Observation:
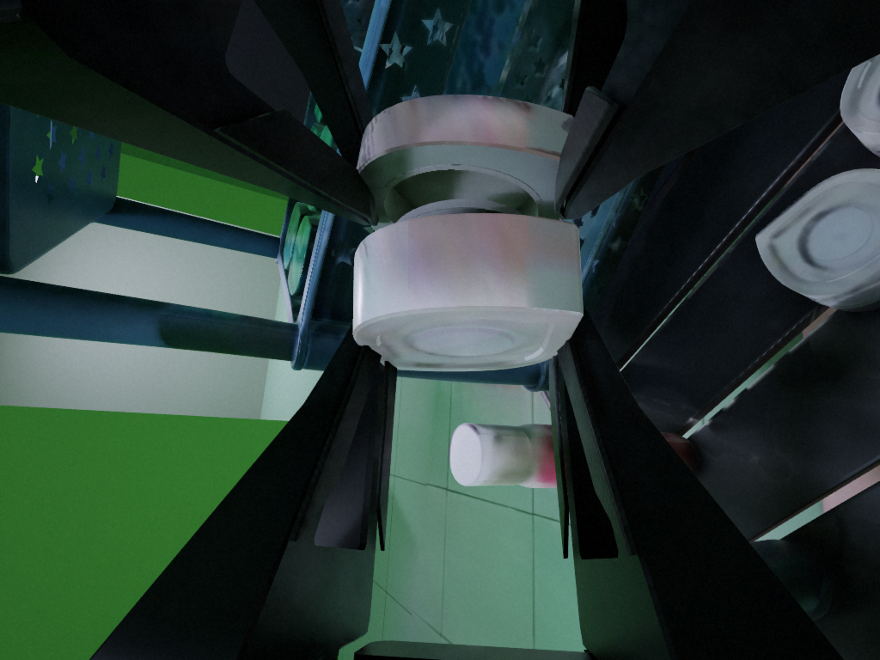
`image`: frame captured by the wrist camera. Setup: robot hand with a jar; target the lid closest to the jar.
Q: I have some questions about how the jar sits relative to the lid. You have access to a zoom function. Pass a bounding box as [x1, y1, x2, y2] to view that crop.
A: [350, 160, 610, 420]
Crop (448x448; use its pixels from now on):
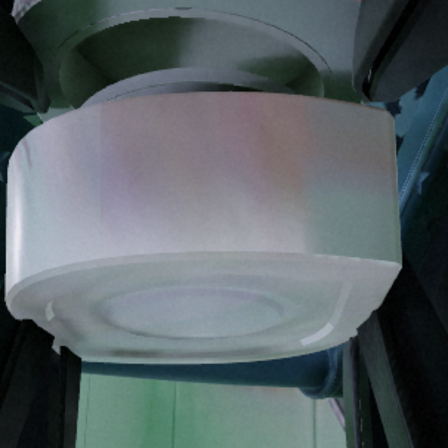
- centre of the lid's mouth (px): [190, 96]
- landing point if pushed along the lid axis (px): [194, 104]

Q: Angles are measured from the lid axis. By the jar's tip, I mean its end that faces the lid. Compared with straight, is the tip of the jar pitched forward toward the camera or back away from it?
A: The tip is pitched back away from the camera.

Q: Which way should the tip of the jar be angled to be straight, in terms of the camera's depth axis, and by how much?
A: Toward the camera, 4°
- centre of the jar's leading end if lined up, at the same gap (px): [187, 130]

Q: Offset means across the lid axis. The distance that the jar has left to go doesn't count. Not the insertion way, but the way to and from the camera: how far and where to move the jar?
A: 2 mm closer to the camera

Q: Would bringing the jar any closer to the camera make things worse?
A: No
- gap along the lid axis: 5 mm

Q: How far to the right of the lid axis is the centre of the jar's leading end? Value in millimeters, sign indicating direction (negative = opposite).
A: 1

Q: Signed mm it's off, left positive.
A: -1 mm
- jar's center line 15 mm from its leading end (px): [193, 233]
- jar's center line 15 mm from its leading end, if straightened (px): [184, 235]
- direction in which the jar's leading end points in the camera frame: [0.00, -0.96, 0.30]
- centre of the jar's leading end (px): [192, 137]

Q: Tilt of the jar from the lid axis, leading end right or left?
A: left

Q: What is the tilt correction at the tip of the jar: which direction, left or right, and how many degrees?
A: Right, 5°
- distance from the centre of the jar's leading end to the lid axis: 3 mm
